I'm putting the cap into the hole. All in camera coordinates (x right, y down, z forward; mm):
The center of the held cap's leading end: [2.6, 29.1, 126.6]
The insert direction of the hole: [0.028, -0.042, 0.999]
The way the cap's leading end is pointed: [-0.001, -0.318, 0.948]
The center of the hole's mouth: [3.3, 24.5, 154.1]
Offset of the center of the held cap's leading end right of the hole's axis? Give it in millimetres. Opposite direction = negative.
0.1
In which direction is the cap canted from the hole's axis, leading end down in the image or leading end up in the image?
Up
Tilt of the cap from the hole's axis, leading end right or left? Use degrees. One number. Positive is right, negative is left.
-1.6
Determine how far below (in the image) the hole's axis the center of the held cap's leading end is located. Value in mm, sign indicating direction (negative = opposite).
3.5
